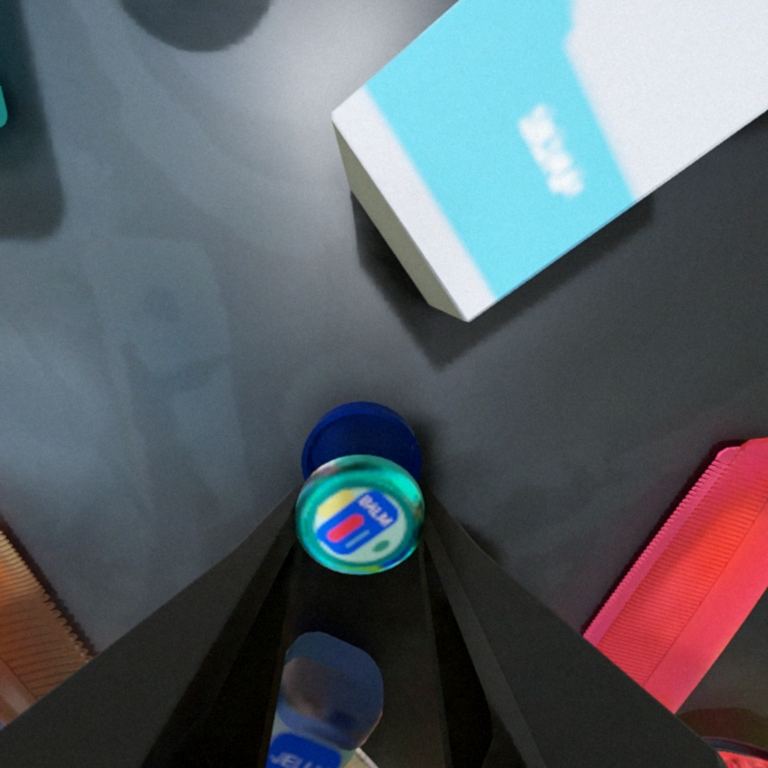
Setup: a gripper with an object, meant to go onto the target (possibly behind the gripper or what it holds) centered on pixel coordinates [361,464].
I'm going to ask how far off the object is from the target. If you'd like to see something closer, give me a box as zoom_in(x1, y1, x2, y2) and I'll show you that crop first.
zoom_in(200, 330, 510, 640)
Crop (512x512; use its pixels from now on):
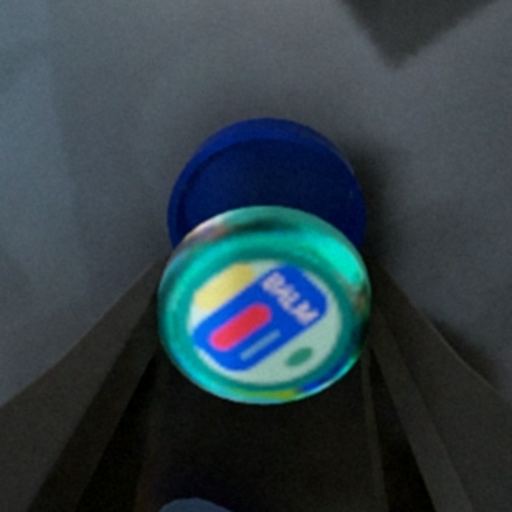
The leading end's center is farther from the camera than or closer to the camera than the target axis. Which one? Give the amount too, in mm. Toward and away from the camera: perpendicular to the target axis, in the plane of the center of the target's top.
13 mm farther
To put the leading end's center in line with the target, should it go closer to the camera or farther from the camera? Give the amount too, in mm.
13 mm closer
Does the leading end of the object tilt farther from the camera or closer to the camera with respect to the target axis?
closer
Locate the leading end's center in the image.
[265, 297]
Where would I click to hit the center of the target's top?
[267, 222]
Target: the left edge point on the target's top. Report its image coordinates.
[165, 218]
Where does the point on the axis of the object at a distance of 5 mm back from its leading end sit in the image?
[265, 317]
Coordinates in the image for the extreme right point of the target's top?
[366, 227]
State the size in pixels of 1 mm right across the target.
5.7
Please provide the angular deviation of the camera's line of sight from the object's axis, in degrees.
38.7
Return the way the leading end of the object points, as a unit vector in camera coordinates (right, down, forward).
[-0.04, -0.33, 0.94]
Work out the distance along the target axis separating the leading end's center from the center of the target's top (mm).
4
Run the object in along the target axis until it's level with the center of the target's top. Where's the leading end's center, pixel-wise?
[266, 285]
